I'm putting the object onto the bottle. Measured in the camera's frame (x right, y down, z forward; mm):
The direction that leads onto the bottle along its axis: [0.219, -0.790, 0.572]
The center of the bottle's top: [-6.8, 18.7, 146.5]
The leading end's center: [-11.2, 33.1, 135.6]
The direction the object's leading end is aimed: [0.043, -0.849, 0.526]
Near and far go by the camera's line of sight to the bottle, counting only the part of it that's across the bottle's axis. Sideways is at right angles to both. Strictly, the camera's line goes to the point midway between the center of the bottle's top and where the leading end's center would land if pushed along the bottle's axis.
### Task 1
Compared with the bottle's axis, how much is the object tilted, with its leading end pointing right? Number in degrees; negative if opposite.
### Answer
-11
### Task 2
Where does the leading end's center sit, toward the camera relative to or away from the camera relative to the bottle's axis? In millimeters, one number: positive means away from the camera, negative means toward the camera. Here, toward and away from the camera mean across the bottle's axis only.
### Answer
-0.3
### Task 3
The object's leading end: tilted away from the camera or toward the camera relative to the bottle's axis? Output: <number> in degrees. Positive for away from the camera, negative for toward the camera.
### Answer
-2
